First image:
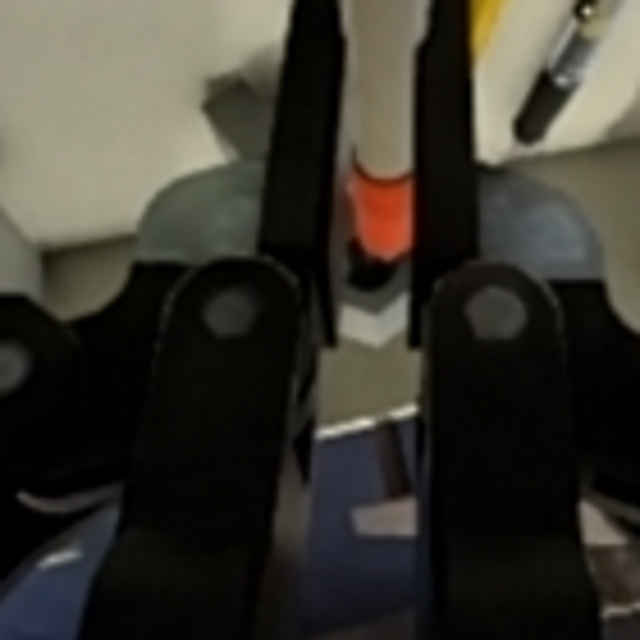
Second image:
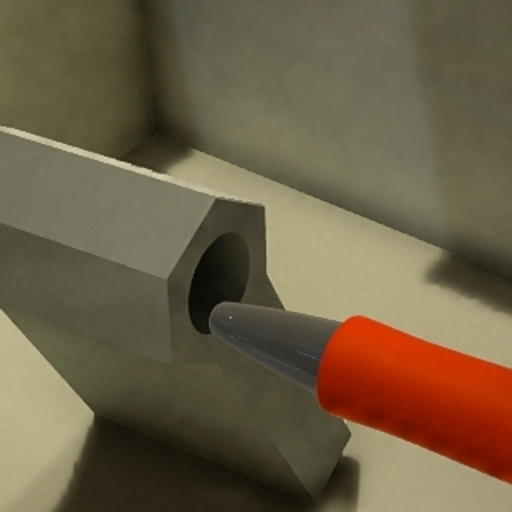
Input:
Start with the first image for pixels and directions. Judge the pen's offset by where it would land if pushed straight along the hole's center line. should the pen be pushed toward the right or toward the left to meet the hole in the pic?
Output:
toward the left
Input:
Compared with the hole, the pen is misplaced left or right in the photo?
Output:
Right
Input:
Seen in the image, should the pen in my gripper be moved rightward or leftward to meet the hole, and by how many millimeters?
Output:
Leftward, 4.2 mm
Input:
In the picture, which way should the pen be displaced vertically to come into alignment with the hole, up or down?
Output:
Down
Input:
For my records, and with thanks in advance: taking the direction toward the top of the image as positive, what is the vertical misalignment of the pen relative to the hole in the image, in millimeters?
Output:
+2.2 mm
